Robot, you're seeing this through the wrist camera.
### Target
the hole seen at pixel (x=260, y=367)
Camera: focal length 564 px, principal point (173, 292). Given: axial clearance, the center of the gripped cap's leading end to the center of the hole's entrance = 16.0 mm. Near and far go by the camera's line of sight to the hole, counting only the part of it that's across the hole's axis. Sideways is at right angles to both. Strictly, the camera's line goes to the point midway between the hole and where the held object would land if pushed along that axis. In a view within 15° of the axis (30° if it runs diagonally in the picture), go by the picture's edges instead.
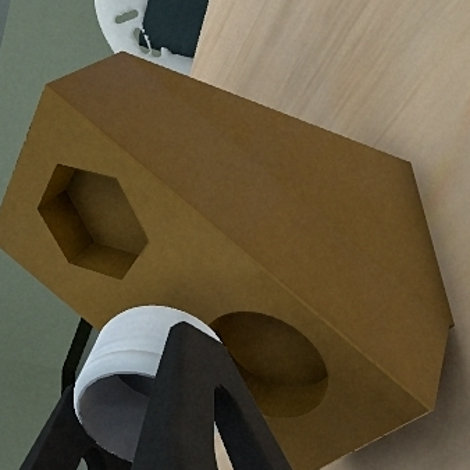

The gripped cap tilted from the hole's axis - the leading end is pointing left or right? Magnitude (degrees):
left, 14°

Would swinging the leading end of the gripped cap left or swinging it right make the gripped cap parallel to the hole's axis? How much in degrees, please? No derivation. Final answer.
right, 14°

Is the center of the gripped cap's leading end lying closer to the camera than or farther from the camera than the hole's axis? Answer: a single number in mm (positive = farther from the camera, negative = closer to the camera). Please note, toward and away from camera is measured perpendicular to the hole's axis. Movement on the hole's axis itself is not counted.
-1.3

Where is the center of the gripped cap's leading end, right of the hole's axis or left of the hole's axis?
left

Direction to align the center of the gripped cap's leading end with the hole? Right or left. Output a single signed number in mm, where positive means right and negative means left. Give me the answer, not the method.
21.9

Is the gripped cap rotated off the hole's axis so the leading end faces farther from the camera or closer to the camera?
farther

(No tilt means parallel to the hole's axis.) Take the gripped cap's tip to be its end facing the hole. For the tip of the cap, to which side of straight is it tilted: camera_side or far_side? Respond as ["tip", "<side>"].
["tip", "far_side"]

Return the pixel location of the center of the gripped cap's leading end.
(164, 355)

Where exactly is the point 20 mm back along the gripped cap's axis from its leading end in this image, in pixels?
(143, 416)

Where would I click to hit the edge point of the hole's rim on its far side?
(234, 401)

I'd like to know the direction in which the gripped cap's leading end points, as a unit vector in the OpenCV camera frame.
[0.21, -0.57, 0.80]

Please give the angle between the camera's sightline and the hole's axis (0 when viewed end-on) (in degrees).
46°

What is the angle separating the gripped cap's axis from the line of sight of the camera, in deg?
44°

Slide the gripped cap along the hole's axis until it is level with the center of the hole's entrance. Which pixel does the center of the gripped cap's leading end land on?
(192, 318)

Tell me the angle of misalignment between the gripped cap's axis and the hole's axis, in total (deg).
15°

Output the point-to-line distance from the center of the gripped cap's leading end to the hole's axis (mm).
21.9 mm
